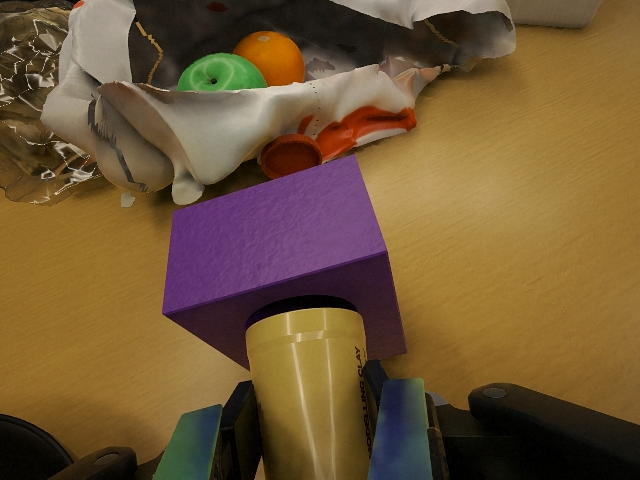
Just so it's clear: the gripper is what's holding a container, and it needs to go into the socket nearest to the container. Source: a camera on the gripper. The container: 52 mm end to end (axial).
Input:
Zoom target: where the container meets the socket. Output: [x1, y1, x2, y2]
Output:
[130, 140, 470, 480]
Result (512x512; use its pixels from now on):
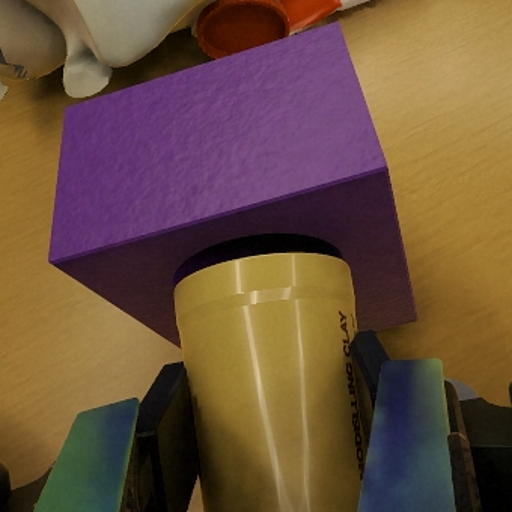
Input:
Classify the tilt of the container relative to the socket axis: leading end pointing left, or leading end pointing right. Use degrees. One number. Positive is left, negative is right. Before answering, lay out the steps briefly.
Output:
Leading end at [263, 283]
30 mm back along its center line: [280, 409]
If it were straight, that would be at [281, 406]
The difference has a component of 1.8 px left
At about 4.38 px/mm, that's 1.8 / 4.38 = 0.4 mm
Its back end leans asin(0.4 / 30) = 1° that way, so its leading end points right
Answer: -1
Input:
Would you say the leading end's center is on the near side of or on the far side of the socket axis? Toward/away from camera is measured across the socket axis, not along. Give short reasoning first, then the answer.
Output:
Leading end at [263, 283], socket at [260, 277]
Gap along the axis ≈ 6.9 mm
Pushed straight in, it lands at [260, 259]
Its miss has a component of 17.9 px to the near side
Scale that way ≈ 1.59 px/mm
Offset = 17.9 / 1.59 = 11.3 mm
Answer: near side
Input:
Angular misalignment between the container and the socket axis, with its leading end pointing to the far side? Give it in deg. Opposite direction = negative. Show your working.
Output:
If it were straight, the container would be seen about 66° from end-on
It's seen about 74° from end-on
Its back end leans 74 - 66 = 8° to the far side, so its leading end points to the near side
Answer: -8
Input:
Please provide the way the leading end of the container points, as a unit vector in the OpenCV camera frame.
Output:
[-0.15, -0.86, 0.48]
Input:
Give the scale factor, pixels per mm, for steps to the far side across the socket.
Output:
1.5
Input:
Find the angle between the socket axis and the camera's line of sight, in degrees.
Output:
66°
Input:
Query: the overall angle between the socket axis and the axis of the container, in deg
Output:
8°
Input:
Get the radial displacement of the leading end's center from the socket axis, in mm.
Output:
11.3 mm
